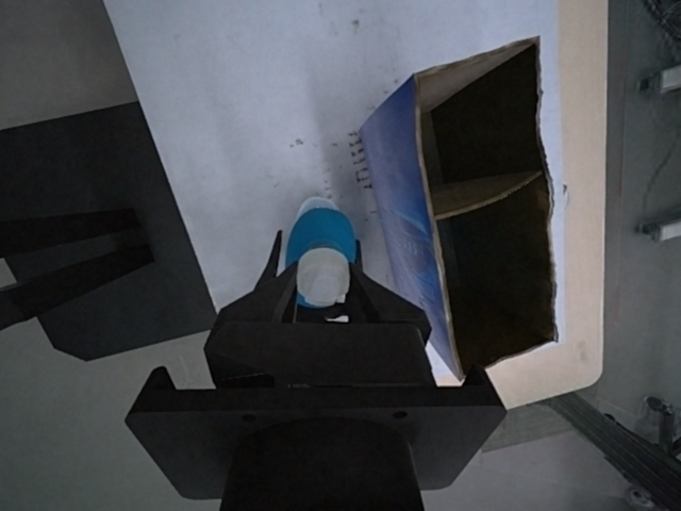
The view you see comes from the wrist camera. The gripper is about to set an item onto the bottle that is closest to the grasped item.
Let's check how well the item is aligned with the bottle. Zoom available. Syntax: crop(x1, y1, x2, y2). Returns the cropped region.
crop(260, 190, 370, 300)
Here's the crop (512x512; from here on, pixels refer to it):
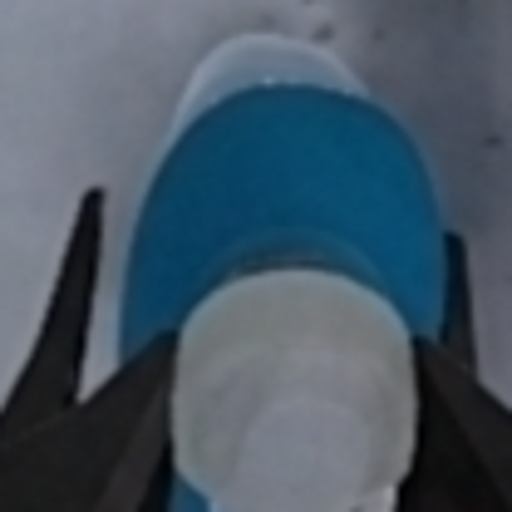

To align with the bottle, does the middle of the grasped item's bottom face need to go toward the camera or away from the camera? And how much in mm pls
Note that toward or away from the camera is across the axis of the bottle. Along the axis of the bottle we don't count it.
0 mm

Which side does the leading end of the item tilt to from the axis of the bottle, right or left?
right

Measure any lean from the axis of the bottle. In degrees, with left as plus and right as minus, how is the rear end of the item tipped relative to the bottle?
+8°

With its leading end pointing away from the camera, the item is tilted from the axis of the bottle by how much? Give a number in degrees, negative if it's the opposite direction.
-26

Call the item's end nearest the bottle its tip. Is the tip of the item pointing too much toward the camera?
Yes
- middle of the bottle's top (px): (292, 350)
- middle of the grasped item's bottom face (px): (295, 362)
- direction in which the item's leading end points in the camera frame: [-0.04, -0.64, 0.77]
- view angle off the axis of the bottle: 16 deg

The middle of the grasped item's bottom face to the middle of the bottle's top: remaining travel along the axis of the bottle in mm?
Hard to tell from this far: probably 0 to 16 mm. A closer look would help.
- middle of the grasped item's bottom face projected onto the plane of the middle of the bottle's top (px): (292, 347)
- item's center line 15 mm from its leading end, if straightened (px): (301, 395)
